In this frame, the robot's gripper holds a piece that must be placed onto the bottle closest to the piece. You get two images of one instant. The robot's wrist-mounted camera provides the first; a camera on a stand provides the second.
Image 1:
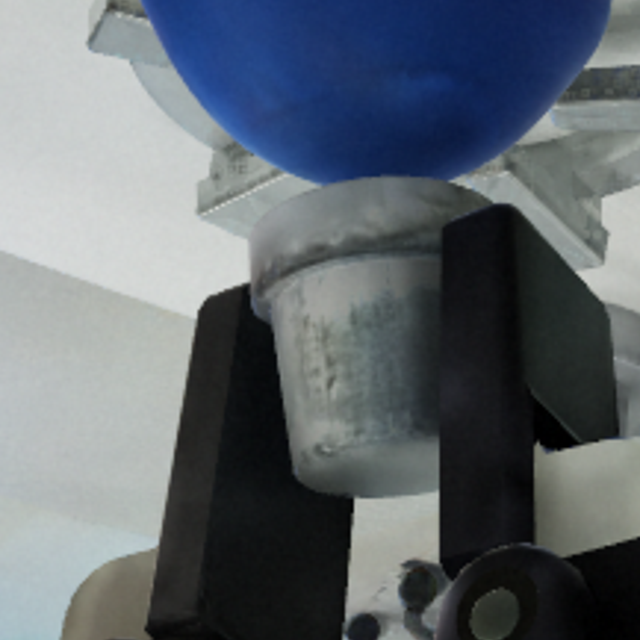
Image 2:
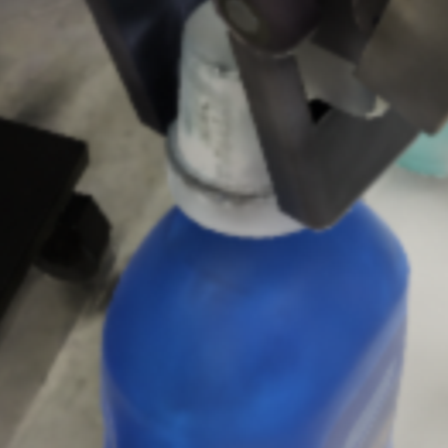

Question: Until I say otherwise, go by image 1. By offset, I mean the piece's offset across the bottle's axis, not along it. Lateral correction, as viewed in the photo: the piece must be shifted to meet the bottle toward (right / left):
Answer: Left
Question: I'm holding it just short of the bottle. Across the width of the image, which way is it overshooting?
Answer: To the right.
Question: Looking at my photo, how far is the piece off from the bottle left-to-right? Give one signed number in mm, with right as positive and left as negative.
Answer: +5.0 mm
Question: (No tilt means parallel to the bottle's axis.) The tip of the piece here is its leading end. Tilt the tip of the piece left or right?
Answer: Right
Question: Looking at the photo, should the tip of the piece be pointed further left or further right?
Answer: It should be pointed further right.
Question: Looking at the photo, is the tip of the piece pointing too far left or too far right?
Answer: It's pointing too far left.
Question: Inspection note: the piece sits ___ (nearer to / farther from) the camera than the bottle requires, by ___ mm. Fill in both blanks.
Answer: Farther from, 2.9 mm
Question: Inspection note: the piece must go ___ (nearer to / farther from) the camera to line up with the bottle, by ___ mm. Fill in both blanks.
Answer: Nearer to, 2.9 mm
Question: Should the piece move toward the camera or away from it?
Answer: toward
